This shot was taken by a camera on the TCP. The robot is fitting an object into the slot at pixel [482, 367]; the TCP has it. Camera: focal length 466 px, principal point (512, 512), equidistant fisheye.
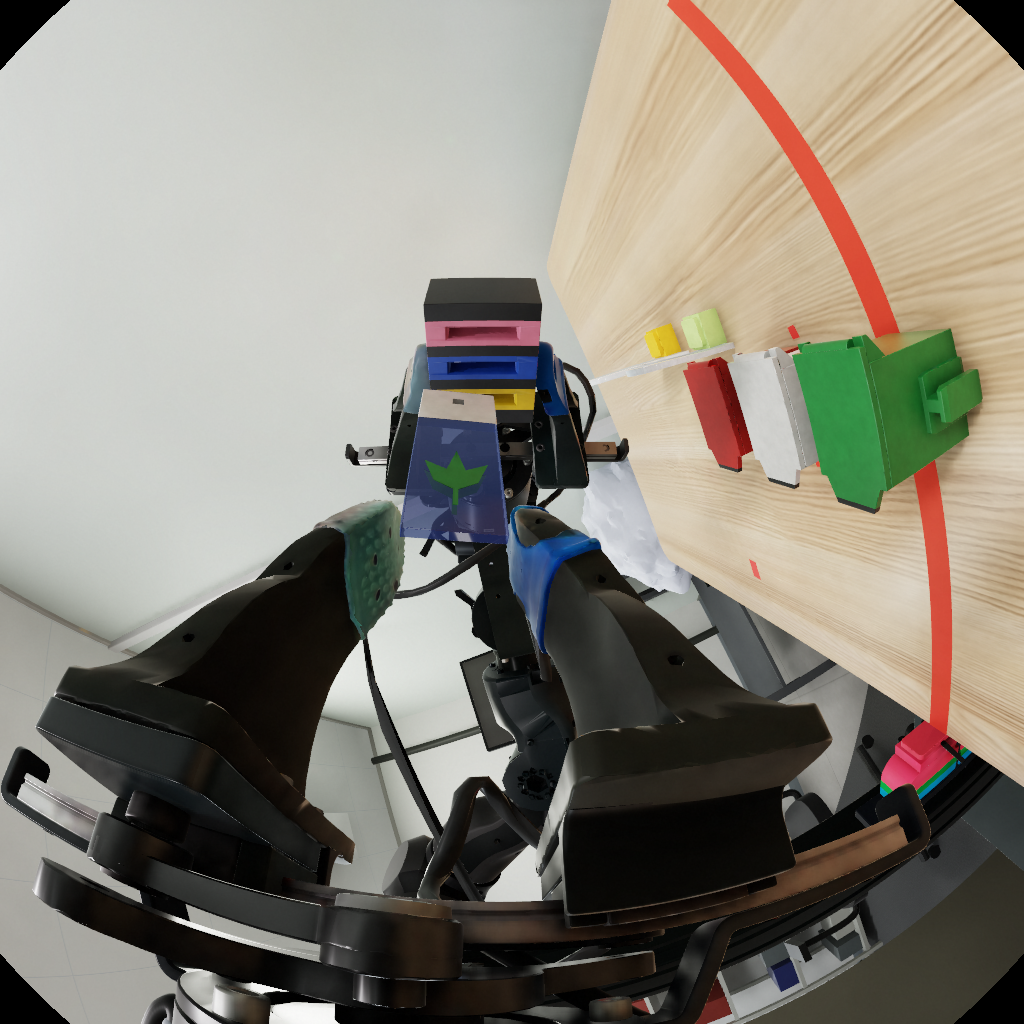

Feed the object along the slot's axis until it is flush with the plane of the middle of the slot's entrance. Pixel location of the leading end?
(460, 366)
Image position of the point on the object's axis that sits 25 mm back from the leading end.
(456, 429)
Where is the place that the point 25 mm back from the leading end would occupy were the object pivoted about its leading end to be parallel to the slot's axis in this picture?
(454, 440)
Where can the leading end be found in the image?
(458, 395)
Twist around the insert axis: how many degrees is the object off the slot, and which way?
8°, clockwise
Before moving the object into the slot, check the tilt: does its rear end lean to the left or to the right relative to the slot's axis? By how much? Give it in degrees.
1° right
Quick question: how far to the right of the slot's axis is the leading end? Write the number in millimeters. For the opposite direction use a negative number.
-9.0
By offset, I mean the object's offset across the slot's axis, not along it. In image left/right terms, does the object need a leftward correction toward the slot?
No
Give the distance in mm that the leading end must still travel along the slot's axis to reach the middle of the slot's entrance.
20.6 mm
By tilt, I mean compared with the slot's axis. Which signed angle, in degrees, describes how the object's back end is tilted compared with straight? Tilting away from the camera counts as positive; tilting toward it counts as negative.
-10°
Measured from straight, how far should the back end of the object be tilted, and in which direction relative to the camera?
10°, away from the camera
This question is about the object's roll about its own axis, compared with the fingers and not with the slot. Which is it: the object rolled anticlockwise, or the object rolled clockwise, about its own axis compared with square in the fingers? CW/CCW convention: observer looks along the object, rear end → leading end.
clockwise
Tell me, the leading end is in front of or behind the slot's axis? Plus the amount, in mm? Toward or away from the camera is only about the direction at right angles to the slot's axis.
0.1 mm in front
